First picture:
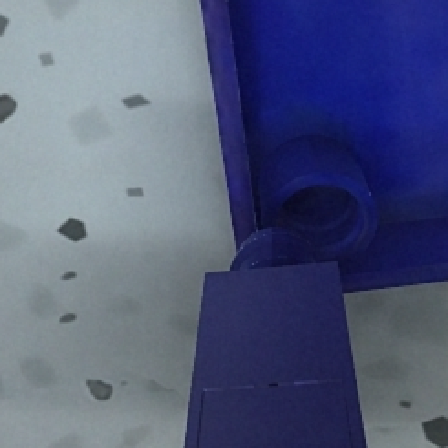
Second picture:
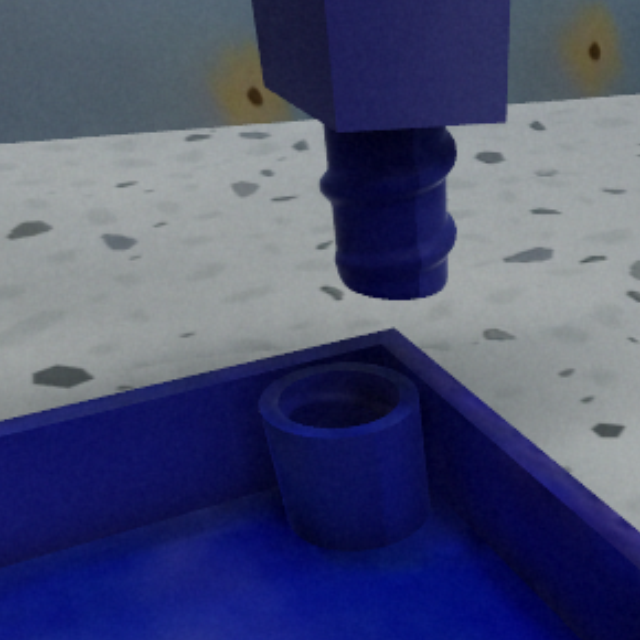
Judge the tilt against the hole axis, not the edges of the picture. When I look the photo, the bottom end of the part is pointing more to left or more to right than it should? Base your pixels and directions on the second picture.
left
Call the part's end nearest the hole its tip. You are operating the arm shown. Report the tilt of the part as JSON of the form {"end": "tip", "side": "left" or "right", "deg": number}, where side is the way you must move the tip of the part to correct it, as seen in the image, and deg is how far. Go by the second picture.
{"end": "tip", "side": "right", "deg": 4}
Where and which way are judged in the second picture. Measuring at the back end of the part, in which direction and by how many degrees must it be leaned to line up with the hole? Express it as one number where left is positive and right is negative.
+4°
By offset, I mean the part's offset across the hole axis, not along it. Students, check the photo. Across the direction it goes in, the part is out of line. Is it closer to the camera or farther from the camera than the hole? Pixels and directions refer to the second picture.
Farther
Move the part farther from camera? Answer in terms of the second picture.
No
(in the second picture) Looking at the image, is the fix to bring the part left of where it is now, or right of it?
The fix is to bring it left.
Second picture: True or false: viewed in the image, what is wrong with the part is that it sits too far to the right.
True
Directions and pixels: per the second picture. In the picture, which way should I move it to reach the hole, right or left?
left
